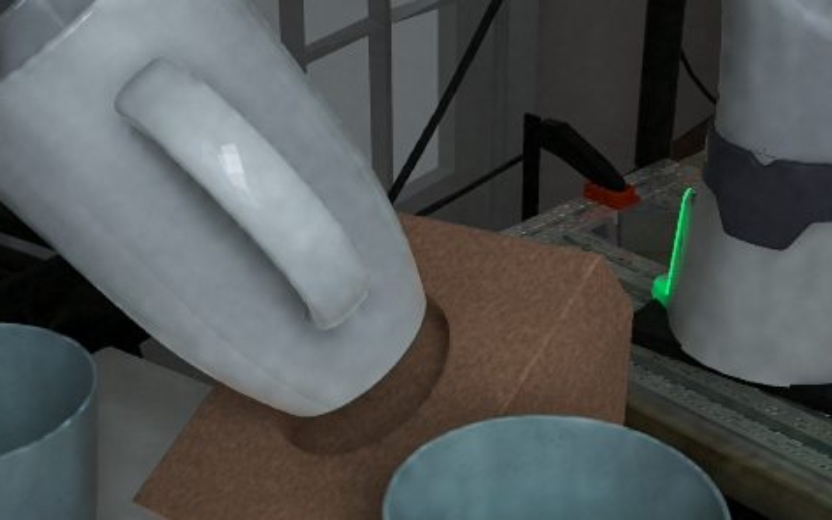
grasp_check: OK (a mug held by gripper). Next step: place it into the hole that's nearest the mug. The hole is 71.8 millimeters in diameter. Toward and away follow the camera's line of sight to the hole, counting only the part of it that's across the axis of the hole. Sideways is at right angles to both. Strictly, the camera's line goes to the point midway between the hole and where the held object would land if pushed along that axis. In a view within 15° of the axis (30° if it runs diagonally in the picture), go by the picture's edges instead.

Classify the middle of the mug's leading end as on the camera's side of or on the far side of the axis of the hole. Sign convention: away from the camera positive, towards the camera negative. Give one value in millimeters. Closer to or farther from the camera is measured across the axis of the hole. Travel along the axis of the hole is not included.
-11
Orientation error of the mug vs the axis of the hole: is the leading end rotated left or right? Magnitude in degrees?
1.0° right
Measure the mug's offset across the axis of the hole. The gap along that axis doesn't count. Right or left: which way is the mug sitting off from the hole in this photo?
right
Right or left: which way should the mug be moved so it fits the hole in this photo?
left
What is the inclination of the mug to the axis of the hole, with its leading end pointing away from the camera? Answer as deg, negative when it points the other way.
-13.2
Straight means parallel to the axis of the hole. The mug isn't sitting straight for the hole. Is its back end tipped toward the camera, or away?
Away
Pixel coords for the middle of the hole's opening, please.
[358, 367]
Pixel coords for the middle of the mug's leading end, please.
[353, 348]
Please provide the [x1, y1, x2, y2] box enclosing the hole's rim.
[272, 285, 449, 454]
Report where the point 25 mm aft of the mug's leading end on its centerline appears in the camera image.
[307, 298]
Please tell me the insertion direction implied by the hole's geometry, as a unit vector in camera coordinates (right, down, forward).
[0.46, 0.57, 0.68]
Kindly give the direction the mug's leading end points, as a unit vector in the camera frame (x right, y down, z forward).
[0.57, 0.66, 0.50]
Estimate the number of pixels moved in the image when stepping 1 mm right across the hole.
2.8
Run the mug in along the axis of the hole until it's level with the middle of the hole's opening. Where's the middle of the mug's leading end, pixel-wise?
[378, 377]
